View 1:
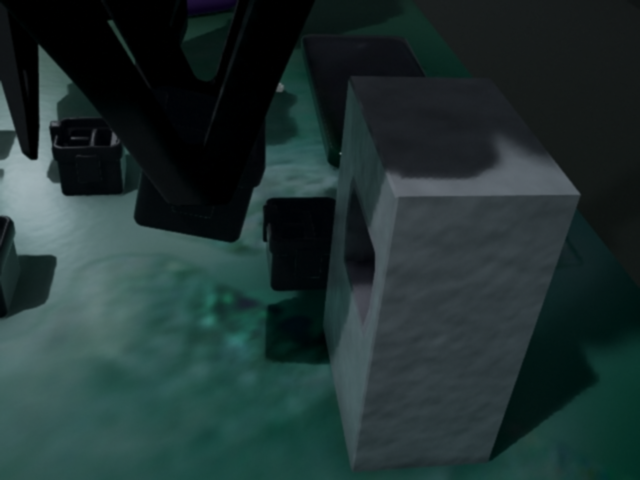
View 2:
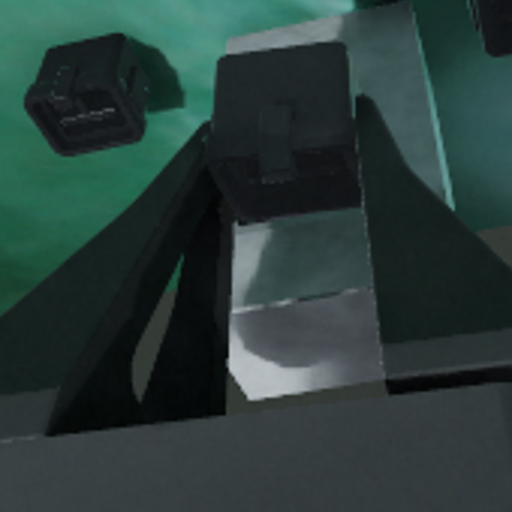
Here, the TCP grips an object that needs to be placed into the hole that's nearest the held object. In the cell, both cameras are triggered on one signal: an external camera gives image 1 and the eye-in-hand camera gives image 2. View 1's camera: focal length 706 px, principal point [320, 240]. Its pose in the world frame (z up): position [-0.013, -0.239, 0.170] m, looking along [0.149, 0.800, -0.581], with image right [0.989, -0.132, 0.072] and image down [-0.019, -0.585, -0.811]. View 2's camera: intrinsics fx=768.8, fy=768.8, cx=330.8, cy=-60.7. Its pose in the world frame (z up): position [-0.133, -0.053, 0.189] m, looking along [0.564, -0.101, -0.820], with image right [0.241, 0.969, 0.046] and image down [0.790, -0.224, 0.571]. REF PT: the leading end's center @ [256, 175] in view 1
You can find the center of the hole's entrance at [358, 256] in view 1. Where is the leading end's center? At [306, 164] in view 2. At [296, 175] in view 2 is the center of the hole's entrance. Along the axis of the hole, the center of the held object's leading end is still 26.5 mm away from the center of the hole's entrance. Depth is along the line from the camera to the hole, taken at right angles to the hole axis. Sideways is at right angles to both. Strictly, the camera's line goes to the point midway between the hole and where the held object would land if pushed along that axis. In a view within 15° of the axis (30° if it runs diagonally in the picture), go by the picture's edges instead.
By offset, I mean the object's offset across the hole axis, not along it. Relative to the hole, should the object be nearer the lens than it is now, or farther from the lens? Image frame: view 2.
Farther

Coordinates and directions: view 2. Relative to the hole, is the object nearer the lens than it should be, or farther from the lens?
Nearer

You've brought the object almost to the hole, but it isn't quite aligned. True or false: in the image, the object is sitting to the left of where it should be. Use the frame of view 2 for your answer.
False

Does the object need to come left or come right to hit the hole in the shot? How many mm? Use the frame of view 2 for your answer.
Left, 3 mm

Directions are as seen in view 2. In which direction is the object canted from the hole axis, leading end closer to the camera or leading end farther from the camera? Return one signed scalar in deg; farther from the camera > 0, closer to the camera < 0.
13

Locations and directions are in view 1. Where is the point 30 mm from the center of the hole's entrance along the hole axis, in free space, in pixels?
[243, 258]

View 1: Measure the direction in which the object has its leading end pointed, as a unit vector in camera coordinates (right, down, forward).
[0.96, 0.19, 0.22]

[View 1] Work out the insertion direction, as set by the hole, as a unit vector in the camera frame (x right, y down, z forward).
[0.99, -0.02, 0.15]

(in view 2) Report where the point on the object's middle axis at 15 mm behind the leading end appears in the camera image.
[291, 130]

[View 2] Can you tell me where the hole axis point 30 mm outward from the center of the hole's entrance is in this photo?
[262, 96]

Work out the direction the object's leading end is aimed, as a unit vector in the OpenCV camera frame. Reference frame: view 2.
[0.17, 0.66, 0.73]

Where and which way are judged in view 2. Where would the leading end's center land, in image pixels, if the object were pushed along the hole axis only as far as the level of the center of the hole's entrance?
[335, 234]

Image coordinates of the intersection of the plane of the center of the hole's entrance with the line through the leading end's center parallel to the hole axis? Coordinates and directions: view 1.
[360, 174]

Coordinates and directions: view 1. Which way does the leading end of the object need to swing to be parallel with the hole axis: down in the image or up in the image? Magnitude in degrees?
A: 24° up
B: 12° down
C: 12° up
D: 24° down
C

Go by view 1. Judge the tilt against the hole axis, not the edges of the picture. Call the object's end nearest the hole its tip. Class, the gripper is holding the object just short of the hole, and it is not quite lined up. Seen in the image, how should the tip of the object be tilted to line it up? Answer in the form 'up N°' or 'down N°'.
up 12°
